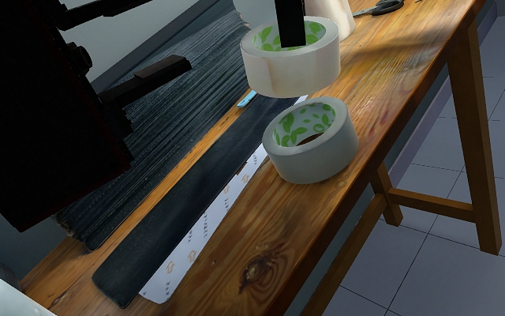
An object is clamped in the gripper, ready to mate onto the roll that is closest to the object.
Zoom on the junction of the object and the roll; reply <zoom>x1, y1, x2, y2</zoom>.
<zoom>250, 0, 450, 200</zoom>
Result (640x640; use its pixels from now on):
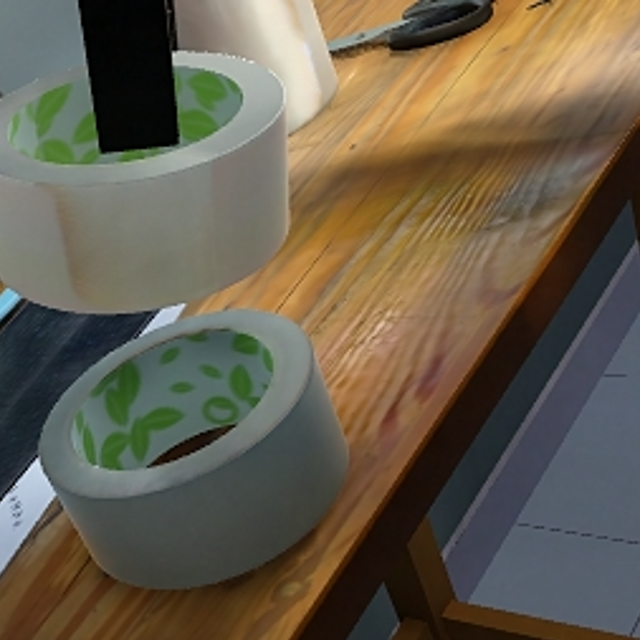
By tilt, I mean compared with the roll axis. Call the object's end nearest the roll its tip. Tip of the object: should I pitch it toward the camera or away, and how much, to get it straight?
Toward, 5°
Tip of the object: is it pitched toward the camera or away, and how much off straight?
Away, 5°
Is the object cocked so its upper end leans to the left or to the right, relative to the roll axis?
right
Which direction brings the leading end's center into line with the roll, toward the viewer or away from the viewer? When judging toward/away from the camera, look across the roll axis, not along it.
toward
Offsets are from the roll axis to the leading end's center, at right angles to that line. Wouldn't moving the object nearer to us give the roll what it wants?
Yes
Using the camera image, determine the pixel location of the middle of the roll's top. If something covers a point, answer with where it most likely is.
(168, 397)
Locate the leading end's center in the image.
(138, 235)
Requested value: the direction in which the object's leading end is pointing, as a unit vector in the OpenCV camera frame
[0.18, 0.75, 0.64]
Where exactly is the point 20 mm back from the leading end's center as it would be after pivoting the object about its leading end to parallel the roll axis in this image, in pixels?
(115, 187)
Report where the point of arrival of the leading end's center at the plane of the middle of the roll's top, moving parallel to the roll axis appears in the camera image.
(187, 343)
